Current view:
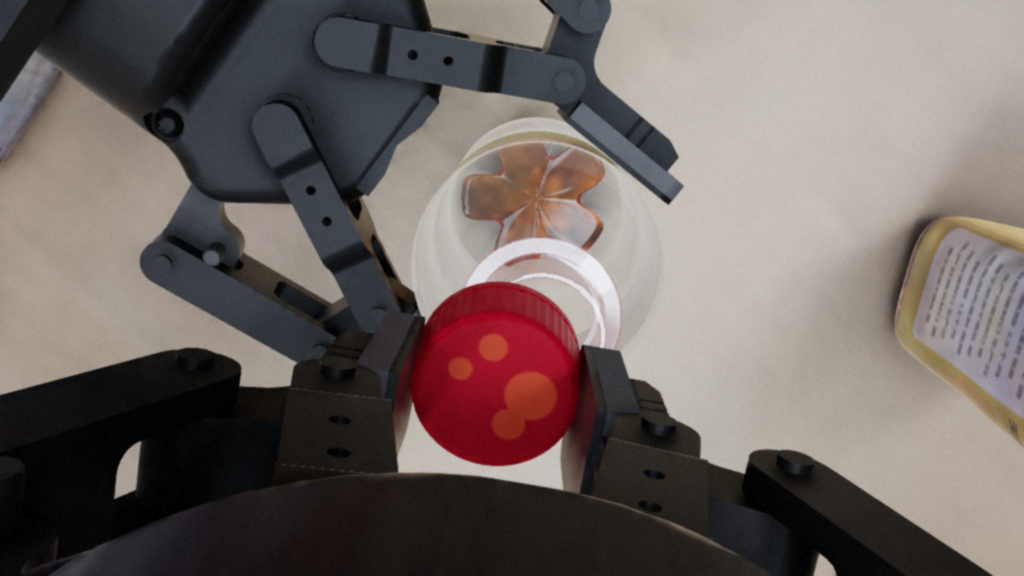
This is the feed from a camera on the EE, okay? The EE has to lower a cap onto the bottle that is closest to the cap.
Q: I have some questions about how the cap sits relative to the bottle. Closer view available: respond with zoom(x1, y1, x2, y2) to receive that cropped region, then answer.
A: zoom(310, 166, 720, 576)
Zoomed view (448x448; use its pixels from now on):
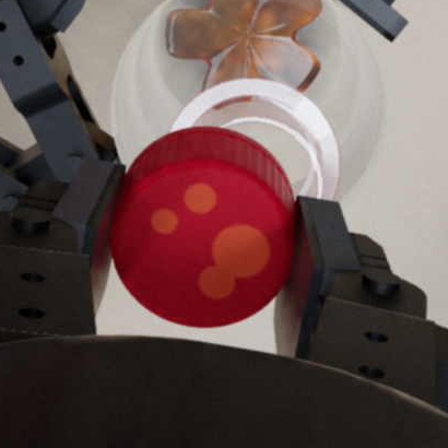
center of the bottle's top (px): [251, 186]
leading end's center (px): [206, 209]
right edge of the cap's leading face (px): [295, 210]
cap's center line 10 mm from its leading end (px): [203, 233]
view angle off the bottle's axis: 14°
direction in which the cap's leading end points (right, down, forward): [0.05, -0.32, 0.95]
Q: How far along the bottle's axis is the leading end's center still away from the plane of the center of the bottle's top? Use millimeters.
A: Hard to tell when looking along the axis: about 0 to 16 mm. A side view would help.
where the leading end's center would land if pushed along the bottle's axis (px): [208, 200]
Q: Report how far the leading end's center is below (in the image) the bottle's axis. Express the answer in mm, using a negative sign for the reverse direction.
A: 3
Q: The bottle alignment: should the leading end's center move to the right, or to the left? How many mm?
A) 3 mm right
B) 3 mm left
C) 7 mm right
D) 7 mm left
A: C
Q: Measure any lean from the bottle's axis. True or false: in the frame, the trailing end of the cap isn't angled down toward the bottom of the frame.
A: False
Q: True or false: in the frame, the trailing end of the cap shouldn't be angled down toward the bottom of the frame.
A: True
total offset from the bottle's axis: 8 mm
